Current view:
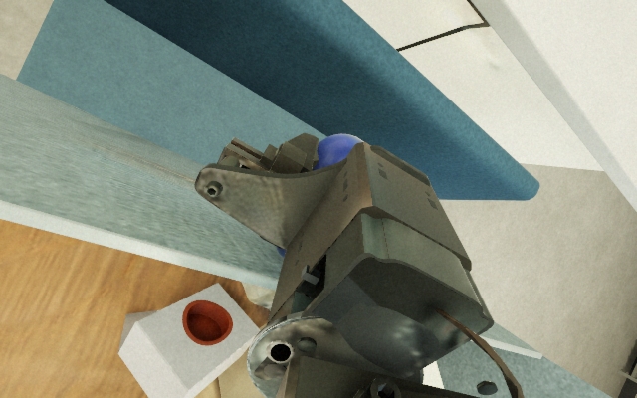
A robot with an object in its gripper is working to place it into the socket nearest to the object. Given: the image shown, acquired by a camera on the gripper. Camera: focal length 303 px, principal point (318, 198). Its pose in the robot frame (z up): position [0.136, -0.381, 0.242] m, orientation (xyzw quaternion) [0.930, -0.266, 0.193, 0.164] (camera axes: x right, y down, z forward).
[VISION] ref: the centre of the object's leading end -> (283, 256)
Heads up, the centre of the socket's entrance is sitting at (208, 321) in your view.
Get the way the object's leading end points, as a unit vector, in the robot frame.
[-0.81, -0.52, -0.27]
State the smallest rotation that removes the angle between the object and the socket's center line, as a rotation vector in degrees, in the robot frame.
[4, -6, 1]
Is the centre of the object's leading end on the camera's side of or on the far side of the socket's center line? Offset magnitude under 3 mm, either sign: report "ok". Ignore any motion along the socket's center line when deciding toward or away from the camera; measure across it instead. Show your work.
Leading end at (283, 256), socket at (208, 321)
Gap along the axis ≈ 77.5 mm
Pushed straight in, it lands at (222, 339)
Its miss has a component of 6.4 px towards the camera
Scale that way ≈ 1.31 px/mm
Offset = 6.4 / 1.31 = 4.9 mm
So: Camera's side
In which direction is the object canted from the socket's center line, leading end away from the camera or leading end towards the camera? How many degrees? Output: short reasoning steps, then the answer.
If it were straight, the object would be seen about 57° from end-on
It's seen about 64° from end-on
Its rear end leans 64 - 57 = 7° away from the camera, so its leading end points towards the camera
So: 7° towards
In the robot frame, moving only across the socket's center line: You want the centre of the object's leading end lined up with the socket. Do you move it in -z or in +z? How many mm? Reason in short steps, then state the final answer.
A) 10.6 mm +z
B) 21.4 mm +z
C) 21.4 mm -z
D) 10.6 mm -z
Move right ≈ -14.6 mm, along [0.32, -0.83, 0.46]
Move away from the camera ≈ 4.9 mm, along [0.56, -0.22, -0.80]
z: -14.6 × 0.46 + 4.9 × -0.8 = -10.6 mm
So: D
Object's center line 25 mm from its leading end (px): (306, 221)
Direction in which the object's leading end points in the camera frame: [-0.53, 0.82, 0.23]
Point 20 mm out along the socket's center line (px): (221, 302)
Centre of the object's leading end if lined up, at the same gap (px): (265, 238)
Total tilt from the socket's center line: 7°
